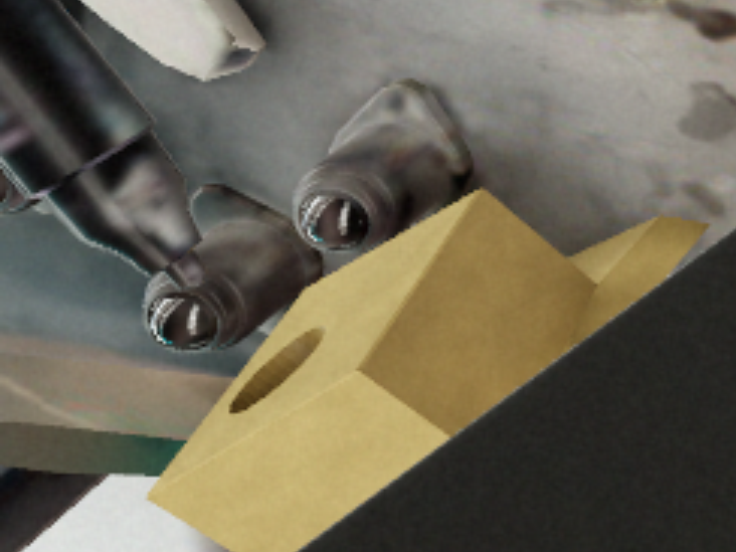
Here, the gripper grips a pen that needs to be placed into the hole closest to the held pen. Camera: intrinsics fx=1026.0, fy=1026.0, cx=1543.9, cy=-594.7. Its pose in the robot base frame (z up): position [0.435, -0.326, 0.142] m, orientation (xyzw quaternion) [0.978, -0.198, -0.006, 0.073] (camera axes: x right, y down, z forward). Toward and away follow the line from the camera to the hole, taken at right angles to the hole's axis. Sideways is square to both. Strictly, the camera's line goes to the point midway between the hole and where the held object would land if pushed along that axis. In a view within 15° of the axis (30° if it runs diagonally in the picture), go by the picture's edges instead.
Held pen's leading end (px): [198, 286]
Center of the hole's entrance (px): [278, 368]
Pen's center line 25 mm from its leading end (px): [113, 182]
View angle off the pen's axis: 85°
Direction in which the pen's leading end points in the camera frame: [0.51, 0.86, 0.10]
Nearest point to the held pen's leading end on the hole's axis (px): [182, 301]
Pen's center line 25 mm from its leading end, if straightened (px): [86, 206]
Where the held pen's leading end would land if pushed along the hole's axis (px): [293, 353]
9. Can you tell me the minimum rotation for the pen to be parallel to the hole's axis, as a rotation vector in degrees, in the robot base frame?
[13, 2, -8]
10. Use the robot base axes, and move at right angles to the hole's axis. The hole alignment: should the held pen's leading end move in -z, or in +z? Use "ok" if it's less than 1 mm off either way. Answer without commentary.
+z
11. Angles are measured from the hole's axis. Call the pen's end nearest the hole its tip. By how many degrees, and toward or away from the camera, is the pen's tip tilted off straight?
13 degrees, toward the camera.
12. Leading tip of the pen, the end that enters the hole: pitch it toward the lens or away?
Away
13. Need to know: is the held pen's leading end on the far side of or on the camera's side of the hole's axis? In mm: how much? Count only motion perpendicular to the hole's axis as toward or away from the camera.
0.7 mm to the far side
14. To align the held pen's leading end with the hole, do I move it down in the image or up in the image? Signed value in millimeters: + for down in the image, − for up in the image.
+2.3
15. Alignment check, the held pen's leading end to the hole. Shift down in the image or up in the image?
Down
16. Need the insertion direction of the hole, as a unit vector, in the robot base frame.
[0.00, -0.98, -0.20]
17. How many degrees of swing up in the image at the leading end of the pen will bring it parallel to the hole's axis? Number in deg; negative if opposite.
+9
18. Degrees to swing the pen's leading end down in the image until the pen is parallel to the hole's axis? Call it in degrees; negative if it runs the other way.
-9
